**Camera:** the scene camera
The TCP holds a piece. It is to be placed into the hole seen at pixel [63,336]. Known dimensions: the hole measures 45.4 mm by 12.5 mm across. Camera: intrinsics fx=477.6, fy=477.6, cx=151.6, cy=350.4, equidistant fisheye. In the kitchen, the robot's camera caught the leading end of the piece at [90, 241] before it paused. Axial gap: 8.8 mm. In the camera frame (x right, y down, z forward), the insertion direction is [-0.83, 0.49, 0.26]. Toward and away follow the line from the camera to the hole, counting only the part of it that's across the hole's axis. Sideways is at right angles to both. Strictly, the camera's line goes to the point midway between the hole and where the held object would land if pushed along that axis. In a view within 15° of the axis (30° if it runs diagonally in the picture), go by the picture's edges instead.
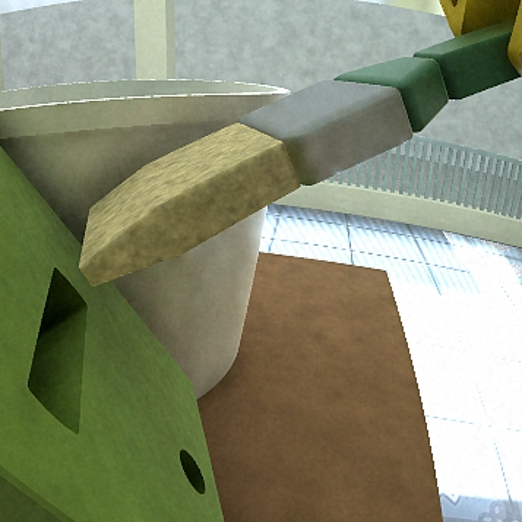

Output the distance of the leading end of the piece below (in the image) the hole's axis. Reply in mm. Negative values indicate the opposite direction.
-13.5

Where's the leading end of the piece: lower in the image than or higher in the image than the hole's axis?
higher
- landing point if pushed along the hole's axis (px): [60, 261]
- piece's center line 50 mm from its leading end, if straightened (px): [274, 125]

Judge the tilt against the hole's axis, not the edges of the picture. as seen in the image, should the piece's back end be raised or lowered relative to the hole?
it should be raised.

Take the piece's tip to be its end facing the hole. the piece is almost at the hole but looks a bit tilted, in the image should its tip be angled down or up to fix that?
its tip should be angled down.

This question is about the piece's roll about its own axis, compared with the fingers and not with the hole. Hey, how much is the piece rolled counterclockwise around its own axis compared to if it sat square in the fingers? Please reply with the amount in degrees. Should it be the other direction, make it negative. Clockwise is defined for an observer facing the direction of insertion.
-12

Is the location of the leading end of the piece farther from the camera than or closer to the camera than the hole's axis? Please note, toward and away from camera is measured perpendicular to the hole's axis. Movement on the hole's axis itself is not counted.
farther

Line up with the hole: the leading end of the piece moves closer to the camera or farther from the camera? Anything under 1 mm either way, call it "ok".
closer
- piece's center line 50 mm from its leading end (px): [282, 141]
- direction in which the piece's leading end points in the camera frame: [-0.88, 0.44, 0.21]

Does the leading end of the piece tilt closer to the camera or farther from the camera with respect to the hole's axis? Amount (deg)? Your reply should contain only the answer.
closer, 2°

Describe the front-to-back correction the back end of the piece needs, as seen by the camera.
Leaning toward the camera

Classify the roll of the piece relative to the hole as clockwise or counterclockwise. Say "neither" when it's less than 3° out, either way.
neither
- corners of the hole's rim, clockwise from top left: [54, 264], [87, 303], [78, 439], [26, 390]
